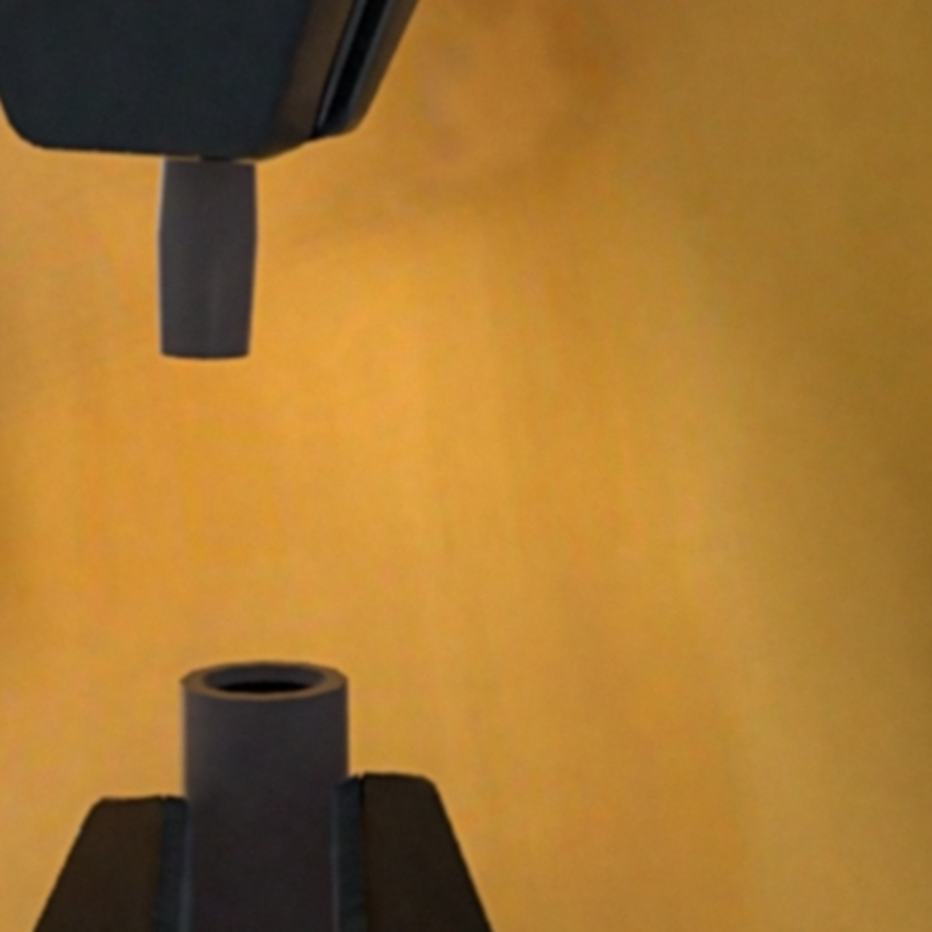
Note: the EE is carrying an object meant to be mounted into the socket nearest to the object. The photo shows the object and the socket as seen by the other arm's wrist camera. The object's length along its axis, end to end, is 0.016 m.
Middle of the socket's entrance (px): (262, 680)
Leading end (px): (204, 353)
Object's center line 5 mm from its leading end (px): (207, 254)
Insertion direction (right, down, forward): [0.00, 0.99, -0.10]
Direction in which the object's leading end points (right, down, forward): [-0.02, 1.00, -0.02]
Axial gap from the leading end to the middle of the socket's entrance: 16 mm
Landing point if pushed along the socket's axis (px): (202, 687)

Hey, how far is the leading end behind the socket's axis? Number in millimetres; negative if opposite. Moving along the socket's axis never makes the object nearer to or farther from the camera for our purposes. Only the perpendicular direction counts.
-2

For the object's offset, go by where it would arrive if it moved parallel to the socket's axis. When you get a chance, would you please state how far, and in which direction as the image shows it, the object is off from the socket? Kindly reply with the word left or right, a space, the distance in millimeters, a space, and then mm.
left 3 mm

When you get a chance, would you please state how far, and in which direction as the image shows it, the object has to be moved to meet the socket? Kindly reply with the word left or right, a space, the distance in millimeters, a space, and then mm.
right 3 mm

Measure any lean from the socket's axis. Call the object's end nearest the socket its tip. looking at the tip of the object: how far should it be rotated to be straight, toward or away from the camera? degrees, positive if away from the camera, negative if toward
-4.5°

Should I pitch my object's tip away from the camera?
No.

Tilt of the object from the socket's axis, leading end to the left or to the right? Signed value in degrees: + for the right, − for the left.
-0.9
